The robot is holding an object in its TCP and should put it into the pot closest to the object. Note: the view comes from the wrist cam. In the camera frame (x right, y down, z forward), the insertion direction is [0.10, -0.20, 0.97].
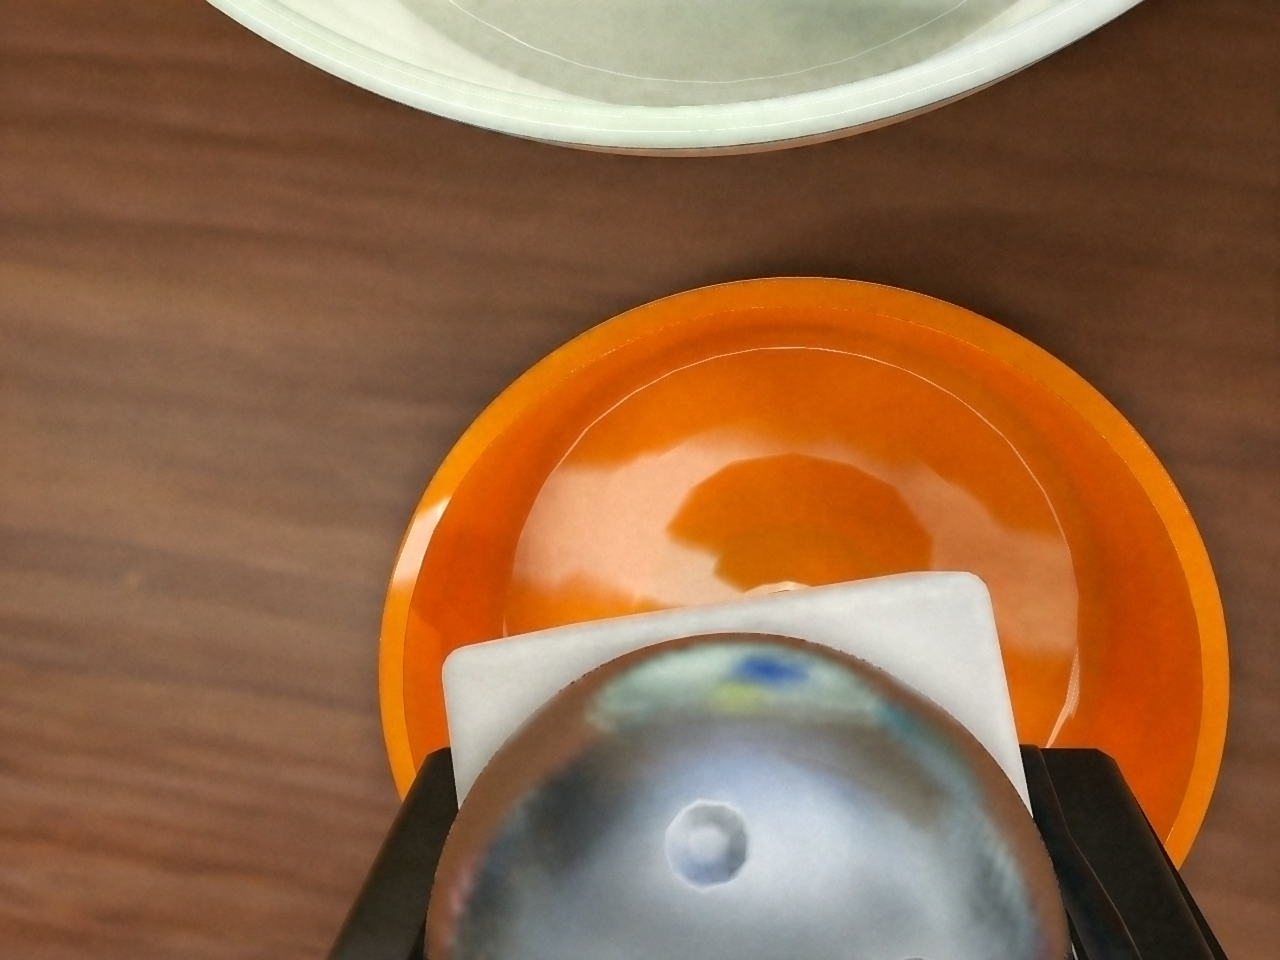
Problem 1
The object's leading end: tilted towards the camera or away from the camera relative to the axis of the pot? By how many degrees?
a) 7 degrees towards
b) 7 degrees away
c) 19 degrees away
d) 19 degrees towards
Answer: c
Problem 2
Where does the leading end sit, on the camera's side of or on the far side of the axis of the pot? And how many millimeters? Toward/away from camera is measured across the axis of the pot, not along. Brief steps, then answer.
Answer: Leading end at (771, 785), pot at (790, 703)
Gap along the axis ≈ 18.8 mm
Pushed straight in, it lands at (772, 709)
Its miss has a component of 5.8 px away from the camera
Scale that way ≈ 8.85 px/mm
Offset = 5.8 / 8.85 = 0.7 mm
Final answer: 0.7 mm to the far side
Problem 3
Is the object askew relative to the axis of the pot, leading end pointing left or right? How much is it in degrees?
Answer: 1 degree right
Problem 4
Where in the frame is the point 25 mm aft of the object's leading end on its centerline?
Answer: (765, 819)
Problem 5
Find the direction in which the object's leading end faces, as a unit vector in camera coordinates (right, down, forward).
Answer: [0.12, 0.13, 0.98]
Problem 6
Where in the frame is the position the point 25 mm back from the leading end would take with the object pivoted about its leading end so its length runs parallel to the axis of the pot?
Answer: (770, 933)
